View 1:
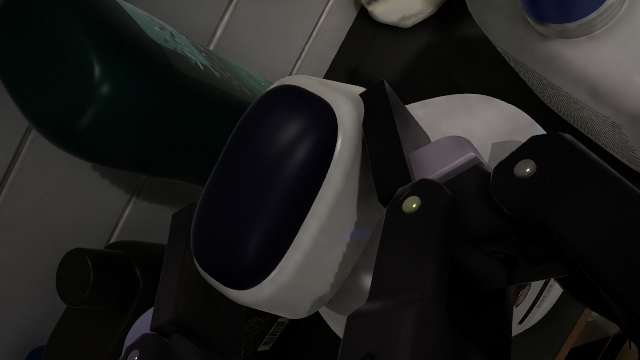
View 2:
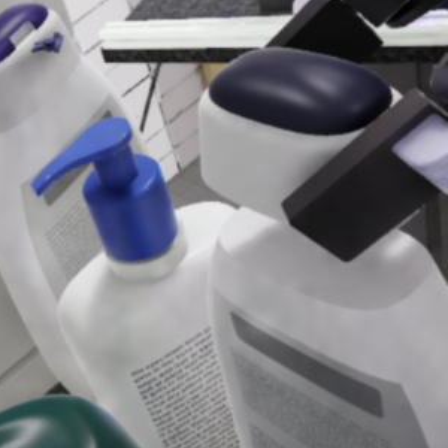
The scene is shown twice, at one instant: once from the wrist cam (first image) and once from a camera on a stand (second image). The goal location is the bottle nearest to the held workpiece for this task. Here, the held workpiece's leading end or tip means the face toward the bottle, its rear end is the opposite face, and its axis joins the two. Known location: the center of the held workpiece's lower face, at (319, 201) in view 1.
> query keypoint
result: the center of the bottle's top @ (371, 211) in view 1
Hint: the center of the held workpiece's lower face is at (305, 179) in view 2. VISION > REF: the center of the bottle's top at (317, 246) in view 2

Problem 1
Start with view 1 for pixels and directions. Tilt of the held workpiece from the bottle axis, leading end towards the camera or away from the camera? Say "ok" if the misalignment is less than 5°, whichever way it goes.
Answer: ok

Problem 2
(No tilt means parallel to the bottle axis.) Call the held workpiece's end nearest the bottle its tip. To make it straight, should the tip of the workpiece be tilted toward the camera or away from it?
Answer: The tip should be tilted 2° toward the camera.

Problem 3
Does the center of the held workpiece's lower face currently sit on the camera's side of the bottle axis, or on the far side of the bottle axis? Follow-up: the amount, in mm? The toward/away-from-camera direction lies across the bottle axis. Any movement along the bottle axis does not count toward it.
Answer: Far side, 1.7 mm

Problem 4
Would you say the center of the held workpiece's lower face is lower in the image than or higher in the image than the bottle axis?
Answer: Lower
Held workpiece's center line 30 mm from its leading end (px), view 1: (253, 184)
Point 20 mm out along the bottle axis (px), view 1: (338, 201)
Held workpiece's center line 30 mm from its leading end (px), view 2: (292, 80)
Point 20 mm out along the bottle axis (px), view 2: (307, 193)
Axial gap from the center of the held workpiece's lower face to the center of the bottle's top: 26.4 mm
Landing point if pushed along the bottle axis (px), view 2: (318, 251)
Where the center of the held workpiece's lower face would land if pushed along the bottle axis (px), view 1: (365, 214)
